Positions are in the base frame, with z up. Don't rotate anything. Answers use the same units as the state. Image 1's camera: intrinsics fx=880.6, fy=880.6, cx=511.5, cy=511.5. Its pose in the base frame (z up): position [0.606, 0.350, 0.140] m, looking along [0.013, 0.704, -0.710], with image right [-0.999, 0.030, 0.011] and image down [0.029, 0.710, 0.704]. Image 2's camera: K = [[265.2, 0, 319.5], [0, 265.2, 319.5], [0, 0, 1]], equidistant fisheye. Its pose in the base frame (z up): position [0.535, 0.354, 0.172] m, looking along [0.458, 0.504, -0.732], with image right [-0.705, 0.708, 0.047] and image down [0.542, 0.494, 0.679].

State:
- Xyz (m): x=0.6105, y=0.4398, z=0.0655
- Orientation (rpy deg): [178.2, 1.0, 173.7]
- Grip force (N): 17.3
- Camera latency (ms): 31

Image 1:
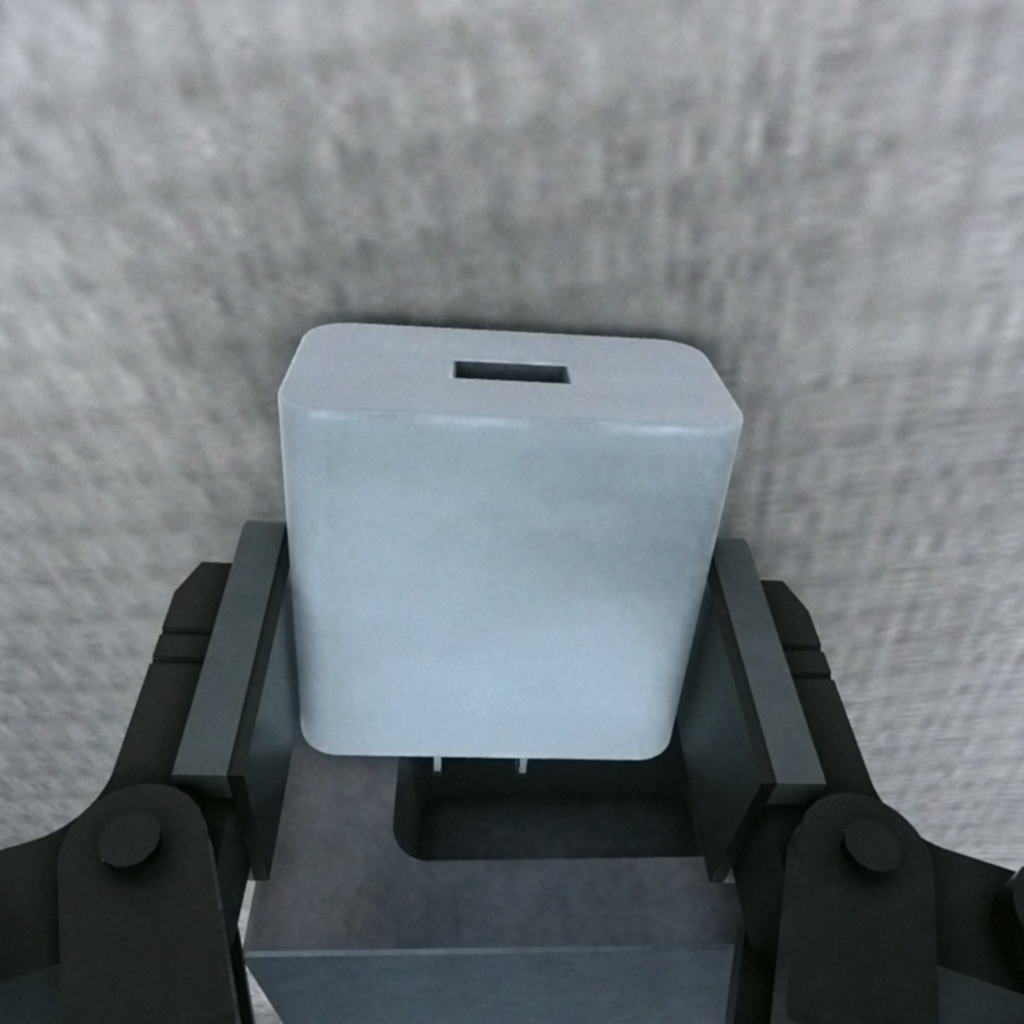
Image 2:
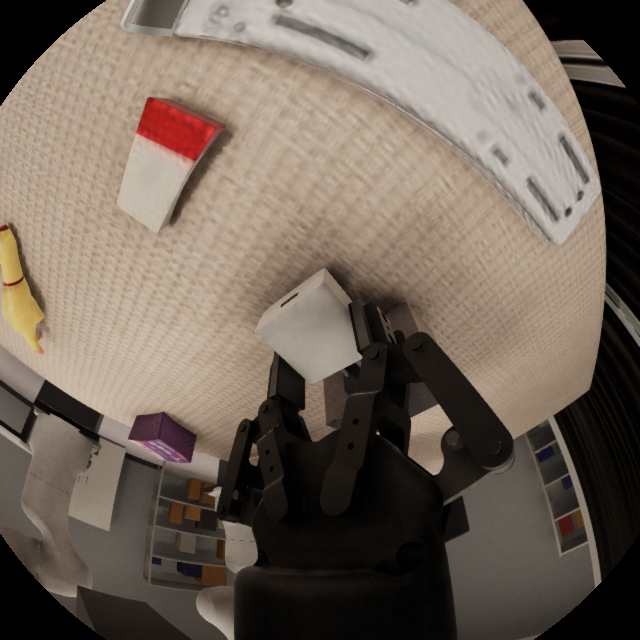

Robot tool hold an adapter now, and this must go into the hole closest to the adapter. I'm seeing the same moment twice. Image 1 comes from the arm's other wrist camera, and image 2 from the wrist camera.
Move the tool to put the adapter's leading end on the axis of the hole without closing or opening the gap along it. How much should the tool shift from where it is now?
x=-0.0127, y=0.0003, z=-0.0015
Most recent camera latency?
31 ms
